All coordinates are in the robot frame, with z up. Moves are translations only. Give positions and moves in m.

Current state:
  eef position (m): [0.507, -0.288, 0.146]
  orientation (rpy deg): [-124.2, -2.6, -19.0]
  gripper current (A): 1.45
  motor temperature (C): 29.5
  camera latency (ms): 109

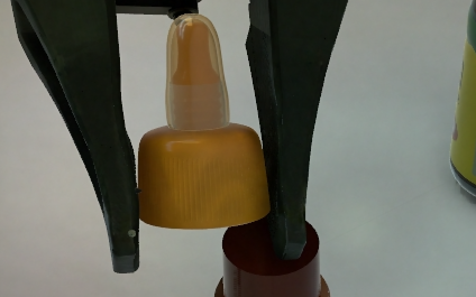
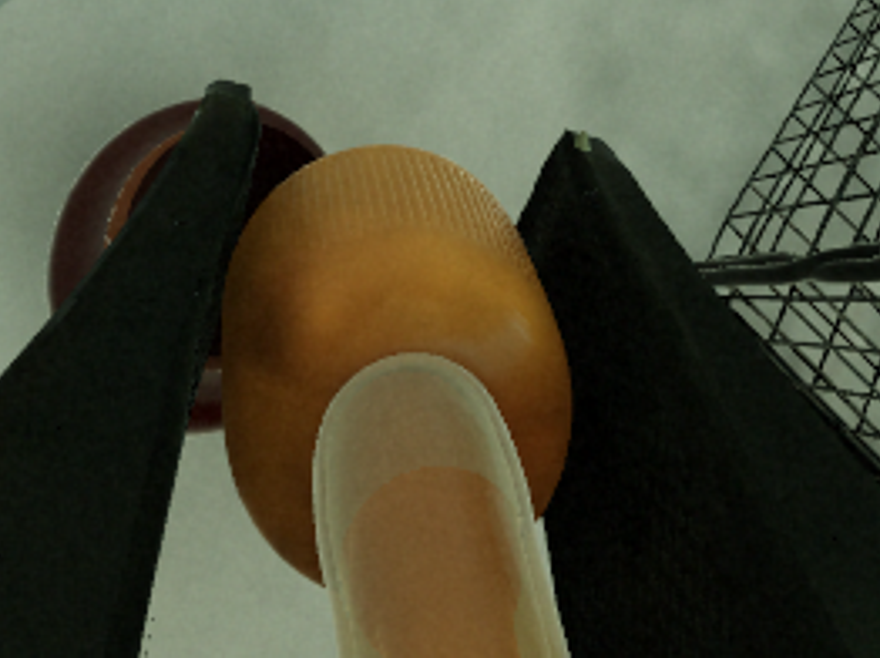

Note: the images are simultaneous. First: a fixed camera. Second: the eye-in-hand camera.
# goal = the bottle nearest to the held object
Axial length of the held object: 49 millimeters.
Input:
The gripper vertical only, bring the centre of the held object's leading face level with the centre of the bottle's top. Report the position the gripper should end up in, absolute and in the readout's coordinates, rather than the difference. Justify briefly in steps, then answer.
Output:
Now at [0.507, -0.288, 0.146]
Move by [0.000, 0.000, -0.008]
x: 0.507 + 0.000 = 0.507
y: -0.288 + 0.000 = -0.288
z: 0.146 - 0.008 = 0.138
Answer: [0.507, -0.288, 0.138]
